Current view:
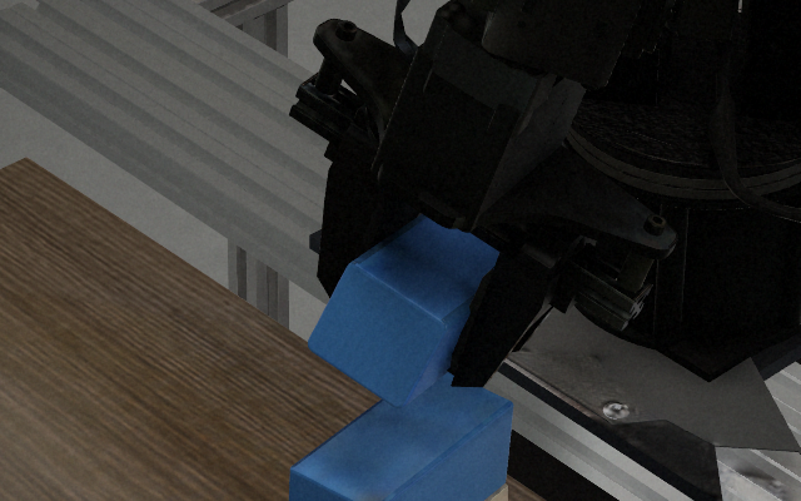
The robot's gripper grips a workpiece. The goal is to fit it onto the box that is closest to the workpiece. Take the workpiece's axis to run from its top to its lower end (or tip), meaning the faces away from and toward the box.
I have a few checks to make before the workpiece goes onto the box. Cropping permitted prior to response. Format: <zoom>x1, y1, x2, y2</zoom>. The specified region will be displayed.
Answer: <zoom>200, 111, 590, 501</zoom>
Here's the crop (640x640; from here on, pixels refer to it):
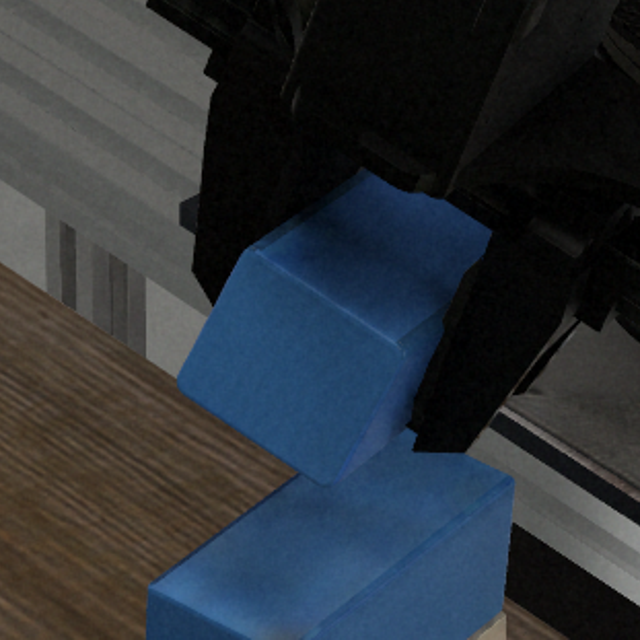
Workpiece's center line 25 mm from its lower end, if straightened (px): (340, 246)
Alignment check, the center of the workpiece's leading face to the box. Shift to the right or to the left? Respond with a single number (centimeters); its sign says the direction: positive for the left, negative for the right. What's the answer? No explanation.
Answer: -0.03
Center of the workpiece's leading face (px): (337, 375)
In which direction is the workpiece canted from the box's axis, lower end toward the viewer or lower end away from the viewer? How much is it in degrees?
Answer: Toward, 4 degrees
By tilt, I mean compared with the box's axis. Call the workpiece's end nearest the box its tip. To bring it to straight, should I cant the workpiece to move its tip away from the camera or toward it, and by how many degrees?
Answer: Tip away from the camera, 4°
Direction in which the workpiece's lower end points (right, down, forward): [-0.38, 0.78, 0.50]
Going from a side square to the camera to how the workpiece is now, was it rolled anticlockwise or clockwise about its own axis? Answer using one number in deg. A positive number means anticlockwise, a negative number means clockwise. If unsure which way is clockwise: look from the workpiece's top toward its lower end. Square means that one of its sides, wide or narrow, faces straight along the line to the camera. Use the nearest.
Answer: -15
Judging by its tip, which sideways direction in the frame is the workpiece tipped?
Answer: Left
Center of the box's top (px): (334, 528)
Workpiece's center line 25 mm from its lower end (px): (398, 251)
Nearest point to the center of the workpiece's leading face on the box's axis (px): (338, 374)
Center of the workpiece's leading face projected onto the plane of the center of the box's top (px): (333, 529)
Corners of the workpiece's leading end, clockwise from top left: (170, 389), (346, 263), (494, 362), (327, 496)
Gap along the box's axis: 3.12 cm
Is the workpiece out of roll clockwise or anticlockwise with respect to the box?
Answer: Anticlockwise
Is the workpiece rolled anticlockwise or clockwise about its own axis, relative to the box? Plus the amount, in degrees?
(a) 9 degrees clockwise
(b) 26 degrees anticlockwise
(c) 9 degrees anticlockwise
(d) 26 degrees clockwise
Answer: c
